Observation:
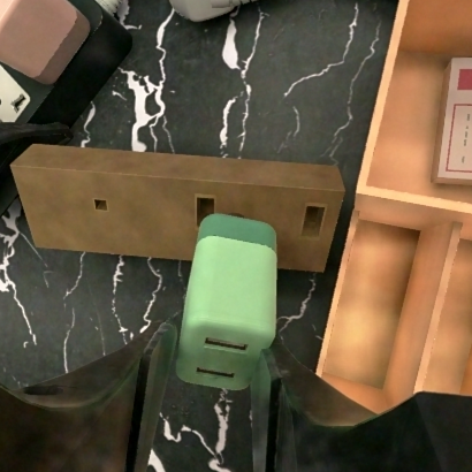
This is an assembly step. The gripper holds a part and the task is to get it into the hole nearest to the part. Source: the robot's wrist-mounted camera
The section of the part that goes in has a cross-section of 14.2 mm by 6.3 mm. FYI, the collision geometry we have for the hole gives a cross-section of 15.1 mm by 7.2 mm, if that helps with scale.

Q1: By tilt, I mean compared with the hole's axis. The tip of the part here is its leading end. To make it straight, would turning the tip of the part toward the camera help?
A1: No
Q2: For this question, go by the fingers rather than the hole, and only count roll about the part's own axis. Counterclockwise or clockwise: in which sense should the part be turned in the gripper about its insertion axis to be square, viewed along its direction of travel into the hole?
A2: Counterclockwise
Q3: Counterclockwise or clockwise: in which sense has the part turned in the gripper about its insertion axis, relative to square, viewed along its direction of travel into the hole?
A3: Clockwise
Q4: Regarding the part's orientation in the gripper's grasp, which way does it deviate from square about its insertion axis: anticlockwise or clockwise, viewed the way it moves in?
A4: Clockwise
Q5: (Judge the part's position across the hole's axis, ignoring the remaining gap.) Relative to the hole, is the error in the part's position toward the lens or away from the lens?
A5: Away from the lens
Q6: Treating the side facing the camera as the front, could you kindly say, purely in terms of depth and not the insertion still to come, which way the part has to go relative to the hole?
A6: Toward the front
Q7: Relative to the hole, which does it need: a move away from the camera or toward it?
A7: toward
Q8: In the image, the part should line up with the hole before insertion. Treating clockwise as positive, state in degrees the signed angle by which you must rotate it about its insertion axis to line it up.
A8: -9°
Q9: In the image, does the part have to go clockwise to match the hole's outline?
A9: No.
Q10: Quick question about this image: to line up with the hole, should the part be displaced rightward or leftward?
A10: It should be displaced leftward.
